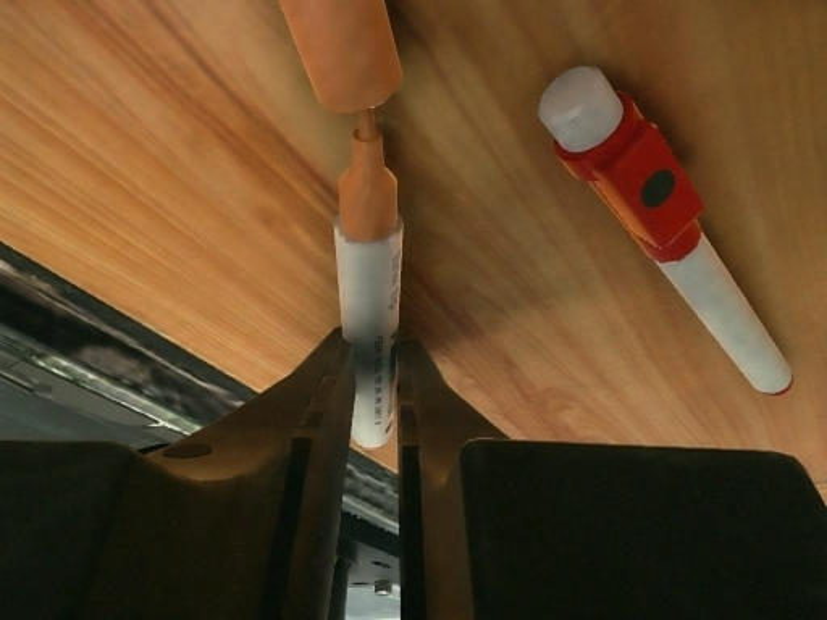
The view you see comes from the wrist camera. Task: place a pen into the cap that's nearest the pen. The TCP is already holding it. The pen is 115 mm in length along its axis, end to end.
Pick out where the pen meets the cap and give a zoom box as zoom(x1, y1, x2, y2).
zoom(240, 10, 500, 270)
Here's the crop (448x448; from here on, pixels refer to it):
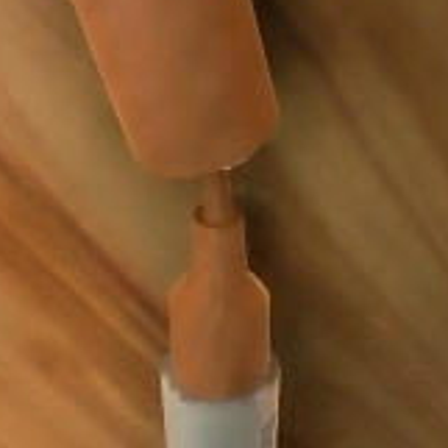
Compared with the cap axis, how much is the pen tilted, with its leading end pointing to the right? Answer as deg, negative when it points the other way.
15
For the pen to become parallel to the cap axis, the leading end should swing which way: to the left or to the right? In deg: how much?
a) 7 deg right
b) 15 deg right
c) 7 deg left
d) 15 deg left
d
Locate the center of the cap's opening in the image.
[205, 133]
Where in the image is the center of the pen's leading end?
[217, 166]
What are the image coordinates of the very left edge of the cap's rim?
[143, 154]
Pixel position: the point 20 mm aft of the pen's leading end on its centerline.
[219, 336]
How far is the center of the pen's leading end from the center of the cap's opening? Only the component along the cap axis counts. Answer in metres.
0.005 m
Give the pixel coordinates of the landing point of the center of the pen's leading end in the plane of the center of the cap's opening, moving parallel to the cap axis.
[202, 120]
